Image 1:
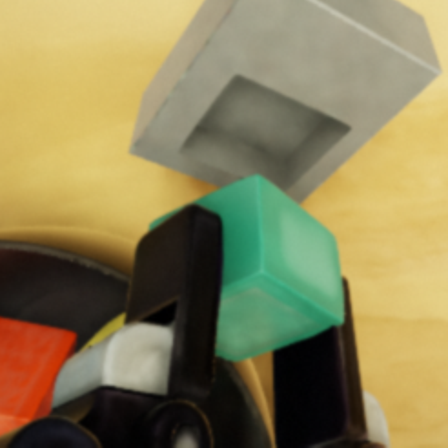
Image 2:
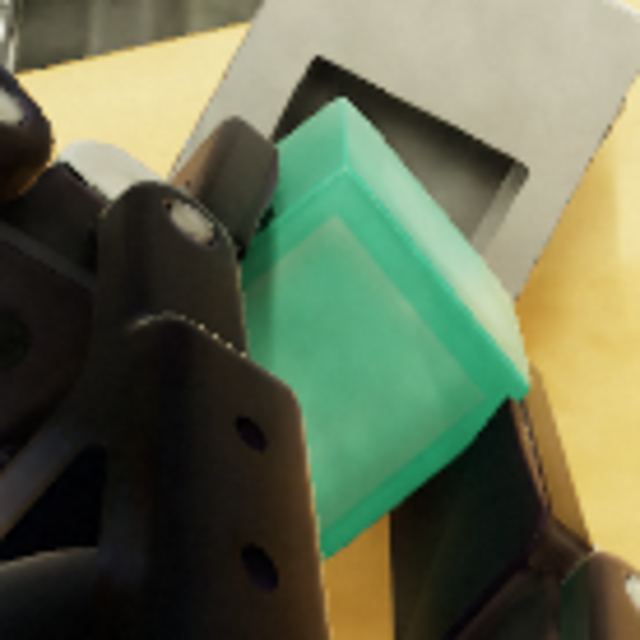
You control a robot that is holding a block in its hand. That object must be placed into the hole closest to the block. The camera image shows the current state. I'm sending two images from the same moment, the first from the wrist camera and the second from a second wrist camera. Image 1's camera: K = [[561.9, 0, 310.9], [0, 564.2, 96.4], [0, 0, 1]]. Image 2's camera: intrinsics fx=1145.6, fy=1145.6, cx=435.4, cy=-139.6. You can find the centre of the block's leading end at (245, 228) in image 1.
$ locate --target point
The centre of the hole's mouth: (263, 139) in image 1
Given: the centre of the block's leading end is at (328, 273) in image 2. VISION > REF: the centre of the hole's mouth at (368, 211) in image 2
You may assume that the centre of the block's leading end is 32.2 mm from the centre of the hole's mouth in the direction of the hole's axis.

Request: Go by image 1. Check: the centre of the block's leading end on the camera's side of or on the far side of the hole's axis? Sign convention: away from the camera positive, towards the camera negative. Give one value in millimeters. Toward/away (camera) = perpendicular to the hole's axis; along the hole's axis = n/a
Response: -2.0

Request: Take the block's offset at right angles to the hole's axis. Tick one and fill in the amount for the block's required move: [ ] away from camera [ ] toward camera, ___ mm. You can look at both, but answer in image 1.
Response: Away from camera, 2.0 mm

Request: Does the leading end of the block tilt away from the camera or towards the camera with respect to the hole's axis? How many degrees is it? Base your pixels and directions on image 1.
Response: Towards, 3°

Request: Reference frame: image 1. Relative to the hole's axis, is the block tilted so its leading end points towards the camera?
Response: Yes

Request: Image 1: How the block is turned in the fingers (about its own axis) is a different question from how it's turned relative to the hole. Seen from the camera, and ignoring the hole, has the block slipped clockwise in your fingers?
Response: Yes

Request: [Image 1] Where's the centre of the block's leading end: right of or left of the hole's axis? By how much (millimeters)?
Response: Left, 4.1 mm

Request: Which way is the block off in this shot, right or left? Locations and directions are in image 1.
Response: It's off to the left.

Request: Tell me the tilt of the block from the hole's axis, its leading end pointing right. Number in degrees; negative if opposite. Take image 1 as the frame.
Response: -1

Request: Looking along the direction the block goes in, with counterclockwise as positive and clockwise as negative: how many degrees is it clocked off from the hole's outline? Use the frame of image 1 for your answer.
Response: -23°

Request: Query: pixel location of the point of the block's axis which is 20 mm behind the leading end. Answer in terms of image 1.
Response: (244, 306)

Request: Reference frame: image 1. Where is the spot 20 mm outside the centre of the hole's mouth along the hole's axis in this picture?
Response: (262, 194)

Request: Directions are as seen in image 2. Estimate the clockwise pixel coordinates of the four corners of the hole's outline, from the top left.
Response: (315, 50), (532, 167), (421, 372), (203, 256)

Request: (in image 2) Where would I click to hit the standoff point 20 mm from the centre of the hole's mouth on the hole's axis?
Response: (364, 255)

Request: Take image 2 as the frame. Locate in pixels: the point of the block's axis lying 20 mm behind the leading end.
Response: (320, 346)

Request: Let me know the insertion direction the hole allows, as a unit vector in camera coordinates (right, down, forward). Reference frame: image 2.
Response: [-0.03, 0.00, 1.00]

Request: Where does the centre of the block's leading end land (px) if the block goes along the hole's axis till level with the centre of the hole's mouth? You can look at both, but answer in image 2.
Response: (342, 200)

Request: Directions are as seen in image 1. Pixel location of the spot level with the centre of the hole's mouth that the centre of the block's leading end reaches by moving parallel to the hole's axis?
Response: (249, 134)
